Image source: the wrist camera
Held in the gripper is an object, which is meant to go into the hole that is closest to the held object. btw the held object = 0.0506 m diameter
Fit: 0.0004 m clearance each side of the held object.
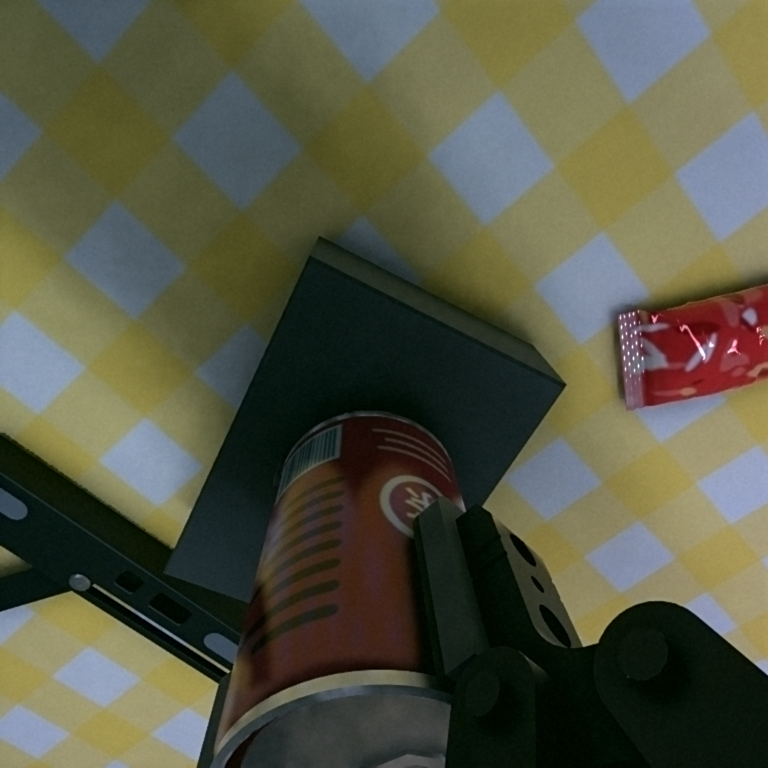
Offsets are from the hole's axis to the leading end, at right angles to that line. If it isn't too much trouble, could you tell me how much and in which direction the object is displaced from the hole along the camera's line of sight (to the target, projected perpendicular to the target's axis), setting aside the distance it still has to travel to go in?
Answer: 11 mm toward the camera
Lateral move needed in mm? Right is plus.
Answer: -4 mm
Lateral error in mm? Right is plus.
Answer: 4 mm
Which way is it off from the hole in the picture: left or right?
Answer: Right
